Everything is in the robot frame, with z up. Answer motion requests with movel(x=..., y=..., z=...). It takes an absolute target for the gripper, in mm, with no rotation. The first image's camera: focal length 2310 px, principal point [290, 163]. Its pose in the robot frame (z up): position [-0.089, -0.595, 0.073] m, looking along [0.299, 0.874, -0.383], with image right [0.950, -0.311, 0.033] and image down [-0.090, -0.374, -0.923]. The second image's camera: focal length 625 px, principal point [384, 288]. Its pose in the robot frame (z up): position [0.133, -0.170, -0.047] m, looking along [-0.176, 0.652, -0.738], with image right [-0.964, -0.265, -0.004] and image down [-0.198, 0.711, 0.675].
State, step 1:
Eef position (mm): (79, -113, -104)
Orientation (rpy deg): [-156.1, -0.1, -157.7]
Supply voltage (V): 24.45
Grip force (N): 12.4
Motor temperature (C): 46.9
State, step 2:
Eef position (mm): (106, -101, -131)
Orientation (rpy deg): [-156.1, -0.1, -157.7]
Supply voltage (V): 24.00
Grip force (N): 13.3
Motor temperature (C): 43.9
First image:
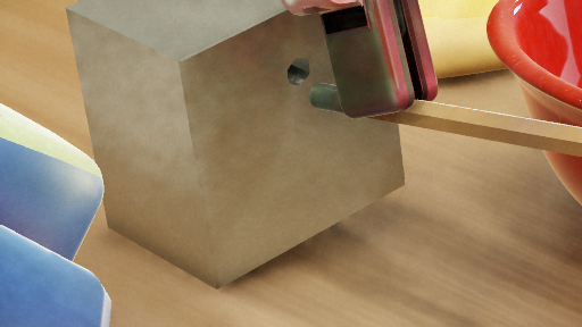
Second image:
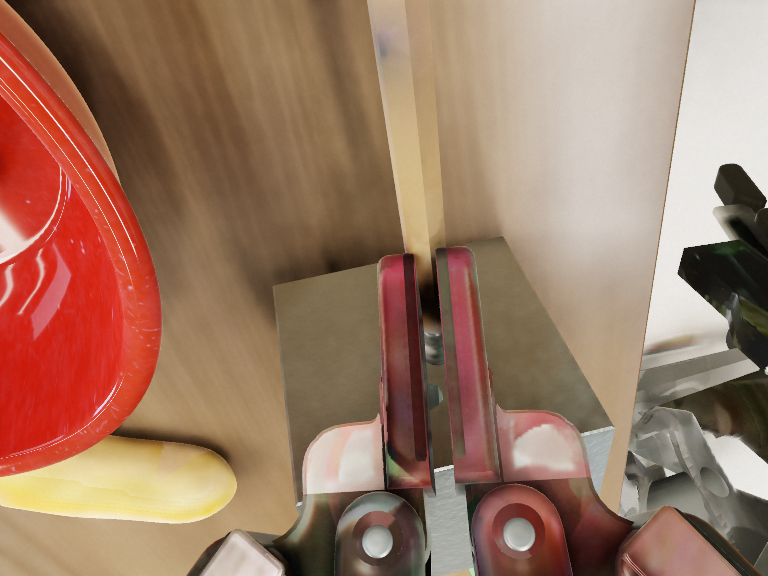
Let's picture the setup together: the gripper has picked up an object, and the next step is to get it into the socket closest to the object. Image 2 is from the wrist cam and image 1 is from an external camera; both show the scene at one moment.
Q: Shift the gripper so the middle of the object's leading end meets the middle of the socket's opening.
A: movel(x=105, y=-89, z=-129)
